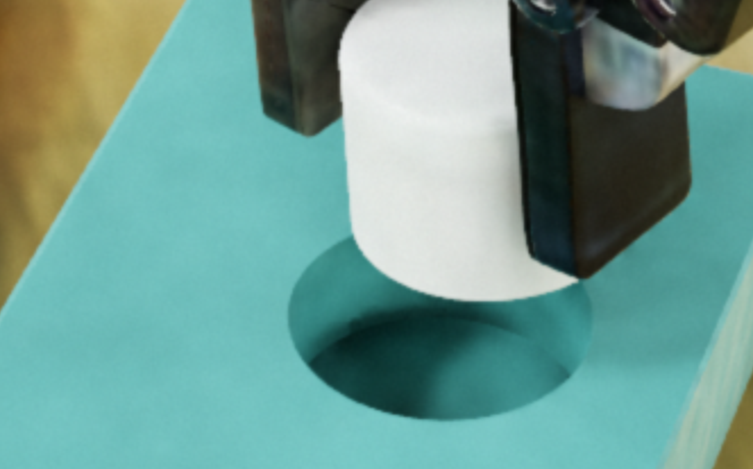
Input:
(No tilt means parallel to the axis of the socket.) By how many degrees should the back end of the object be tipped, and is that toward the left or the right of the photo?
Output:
5°, toward the right.

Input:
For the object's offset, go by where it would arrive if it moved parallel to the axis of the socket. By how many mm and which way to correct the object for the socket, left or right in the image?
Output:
5.9 mm left

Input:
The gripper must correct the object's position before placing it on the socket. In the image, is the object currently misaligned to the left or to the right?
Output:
To the right

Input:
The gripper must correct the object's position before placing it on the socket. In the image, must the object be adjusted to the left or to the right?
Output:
To the left

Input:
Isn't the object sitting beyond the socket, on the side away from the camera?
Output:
Yes

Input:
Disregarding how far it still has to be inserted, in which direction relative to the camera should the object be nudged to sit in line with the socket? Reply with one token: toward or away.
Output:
toward

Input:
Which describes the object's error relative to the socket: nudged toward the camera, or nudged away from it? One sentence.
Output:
It's nudged away from the camera.

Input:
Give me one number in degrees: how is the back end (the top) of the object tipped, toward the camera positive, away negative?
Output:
-2°

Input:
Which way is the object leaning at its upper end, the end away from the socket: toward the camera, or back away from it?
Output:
Back away from it
